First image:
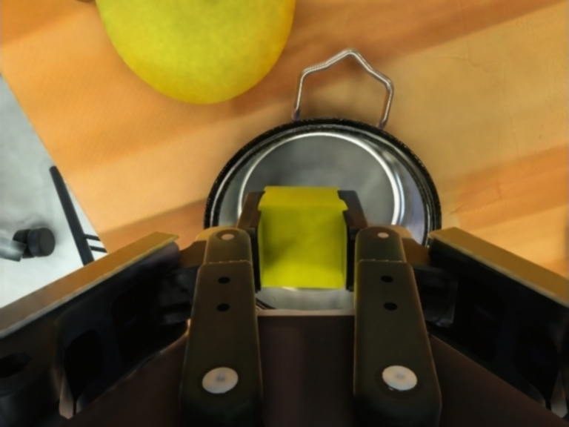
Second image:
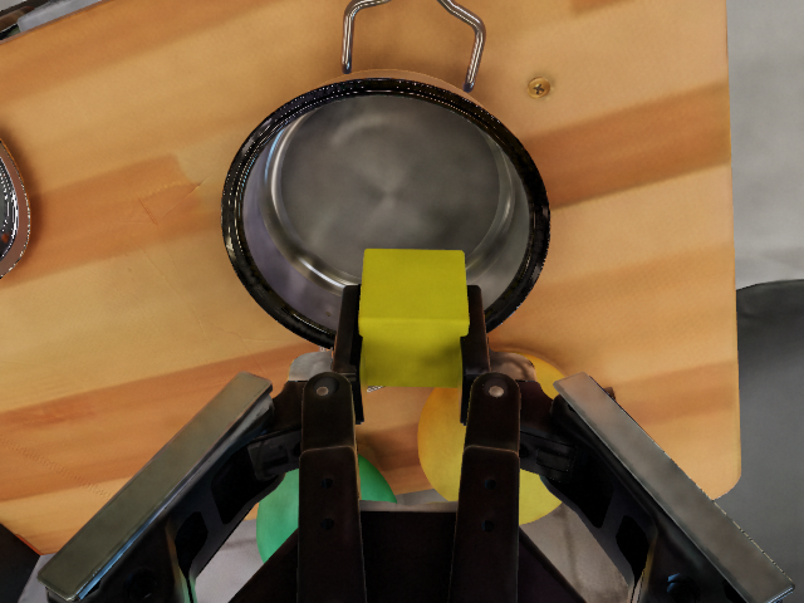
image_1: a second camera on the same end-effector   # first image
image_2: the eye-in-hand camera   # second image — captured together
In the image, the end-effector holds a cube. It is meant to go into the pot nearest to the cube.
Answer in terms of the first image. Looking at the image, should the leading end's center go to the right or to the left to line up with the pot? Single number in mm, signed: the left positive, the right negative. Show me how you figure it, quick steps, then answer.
Leading end at (301, 221), pot at (322, 237)
Gap along the axis ≈ 7.1 mm
Pushed straight in, it lands at (300, 214)
Its miss has a component of 18.5 px to the left
Scale that way ≈ 2.39 px/mm
Offset = 18.5 / 2.39 = 7.7 mm
Answer: -7.7
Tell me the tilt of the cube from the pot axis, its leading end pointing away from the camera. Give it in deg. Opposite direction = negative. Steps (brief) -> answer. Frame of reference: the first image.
Leading end at (301, 221)
20 mm back along its center line: (301, 239)
If it were straight, that would be at (302, 245)
The difference has a component of 6.5 px nearer to the camera
At about 2.51 px/mm, that's 6.5 / 2.51 = 2.6 mm
Its back end leans asin(2.6 / 20) = 7° that way, so its leading end points further from the camera
Answer: +7
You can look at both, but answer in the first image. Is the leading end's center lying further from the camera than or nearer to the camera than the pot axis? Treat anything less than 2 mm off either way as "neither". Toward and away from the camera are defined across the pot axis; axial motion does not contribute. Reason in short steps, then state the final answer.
The first image: leading end at (301, 221), pot at (322, 237)
The second image: leading end at (413, 283), pot at (384, 241)
Let g be the gap along the axis, d the offset away from the first image's camera, and s the offset to the right in the first image
s ≈ -7.7 mm
In the first image it looks -7.2 mm out along the axis: 0.46 g + 0.89 d + 0.04 s = -7.2
In the second image it looks 11.7 mm out along the axis: 0.55 g - 0.81 d + 0.19 s = 11.7
Solving: g = 7.1 mm, d = -11.4 mm
Answer: Nearer
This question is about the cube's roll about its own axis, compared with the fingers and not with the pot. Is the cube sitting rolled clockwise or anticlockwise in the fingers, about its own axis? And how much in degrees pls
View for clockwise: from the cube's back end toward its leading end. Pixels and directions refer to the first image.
Clockwise, 2°
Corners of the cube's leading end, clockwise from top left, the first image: (264, 185), (339, 186), (336, 256), (264, 255)
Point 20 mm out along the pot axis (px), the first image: (325, 261)
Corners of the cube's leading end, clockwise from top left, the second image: (364, 246), (464, 248), (456, 316), (366, 314)
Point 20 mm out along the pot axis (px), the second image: (380, 280)
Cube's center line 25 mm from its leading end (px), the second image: (412, 345)
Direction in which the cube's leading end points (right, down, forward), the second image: [0.02, -0.72, 0.70]
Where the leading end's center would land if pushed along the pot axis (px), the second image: (413, 269)
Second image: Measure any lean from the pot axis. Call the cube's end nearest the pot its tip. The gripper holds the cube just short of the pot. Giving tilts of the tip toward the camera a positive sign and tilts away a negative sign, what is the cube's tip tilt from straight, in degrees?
+7°
